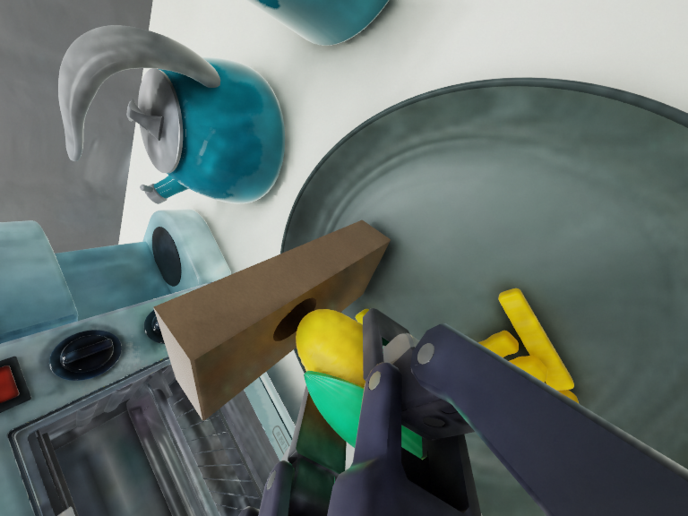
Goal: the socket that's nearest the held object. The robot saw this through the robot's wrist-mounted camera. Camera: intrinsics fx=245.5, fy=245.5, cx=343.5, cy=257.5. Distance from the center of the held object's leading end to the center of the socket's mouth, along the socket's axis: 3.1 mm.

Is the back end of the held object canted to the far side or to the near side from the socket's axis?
far side
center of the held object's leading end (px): (304, 317)
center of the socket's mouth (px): (296, 319)
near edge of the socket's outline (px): (288, 312)
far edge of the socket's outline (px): (302, 325)
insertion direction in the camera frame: [-0.73, -0.58, 0.36]
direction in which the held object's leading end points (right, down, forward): [-0.73, -0.61, 0.31]
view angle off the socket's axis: 70 degrees
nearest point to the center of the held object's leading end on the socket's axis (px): (300, 323)
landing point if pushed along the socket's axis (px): (300, 313)
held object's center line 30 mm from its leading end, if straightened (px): (349, 362)
